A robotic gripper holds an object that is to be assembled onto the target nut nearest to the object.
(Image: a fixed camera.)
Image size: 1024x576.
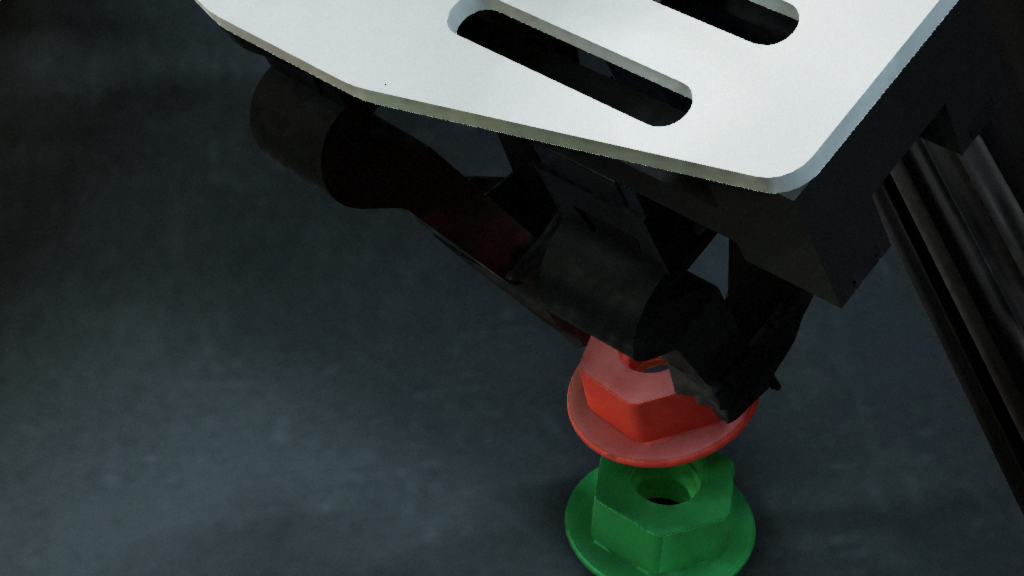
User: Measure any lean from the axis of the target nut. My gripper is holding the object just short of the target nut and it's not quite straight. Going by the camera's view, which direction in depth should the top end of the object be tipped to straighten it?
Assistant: Away from the camera

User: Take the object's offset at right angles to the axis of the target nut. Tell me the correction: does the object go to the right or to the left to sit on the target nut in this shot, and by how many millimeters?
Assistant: To the right, 2 millimeters

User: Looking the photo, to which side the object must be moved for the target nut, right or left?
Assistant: Right

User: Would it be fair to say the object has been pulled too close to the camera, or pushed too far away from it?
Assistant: pushed

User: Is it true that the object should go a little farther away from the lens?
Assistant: No

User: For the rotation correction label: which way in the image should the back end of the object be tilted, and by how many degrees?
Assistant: Right, 12°

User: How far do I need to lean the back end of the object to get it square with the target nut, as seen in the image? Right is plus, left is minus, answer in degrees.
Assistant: 12°
